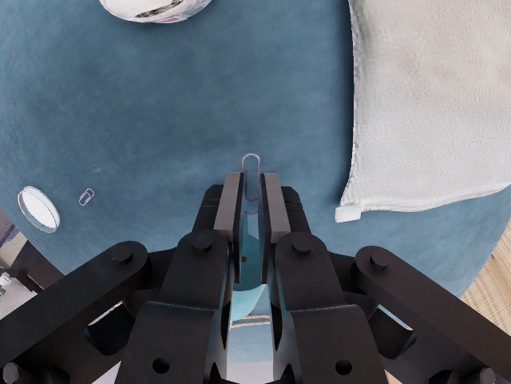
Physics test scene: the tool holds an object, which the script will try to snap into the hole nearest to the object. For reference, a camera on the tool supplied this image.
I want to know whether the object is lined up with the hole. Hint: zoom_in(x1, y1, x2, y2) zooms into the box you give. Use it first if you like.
zoom_in(190, 120, 350, 280)
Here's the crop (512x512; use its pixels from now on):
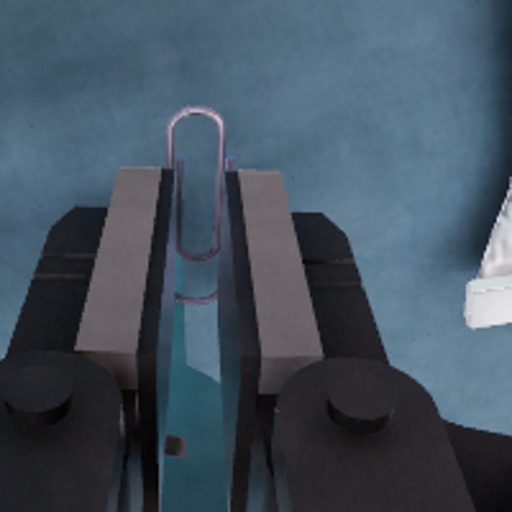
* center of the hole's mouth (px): [147, 442]
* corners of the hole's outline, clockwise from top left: [112, 428], [183, 437], [182, 456], [110, 447]
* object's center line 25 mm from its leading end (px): [200, 133]
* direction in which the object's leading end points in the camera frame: [-0.03, 0.86, 0.50]
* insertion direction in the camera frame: [-0.21, 0.78, 0.59]
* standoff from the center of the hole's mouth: 25.0 mm
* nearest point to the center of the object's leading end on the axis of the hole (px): [176, 330]
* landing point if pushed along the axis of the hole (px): [164, 417]
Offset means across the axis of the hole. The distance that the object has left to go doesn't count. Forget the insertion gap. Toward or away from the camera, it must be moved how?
Toward the camera
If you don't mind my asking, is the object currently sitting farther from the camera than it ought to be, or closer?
farther
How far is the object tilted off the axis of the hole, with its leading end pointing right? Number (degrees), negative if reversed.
11.6
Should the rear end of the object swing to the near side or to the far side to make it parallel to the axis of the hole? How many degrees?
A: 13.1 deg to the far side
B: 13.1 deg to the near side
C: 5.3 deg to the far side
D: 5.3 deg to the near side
D
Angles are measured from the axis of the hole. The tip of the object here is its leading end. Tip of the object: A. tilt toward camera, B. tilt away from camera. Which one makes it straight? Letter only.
B
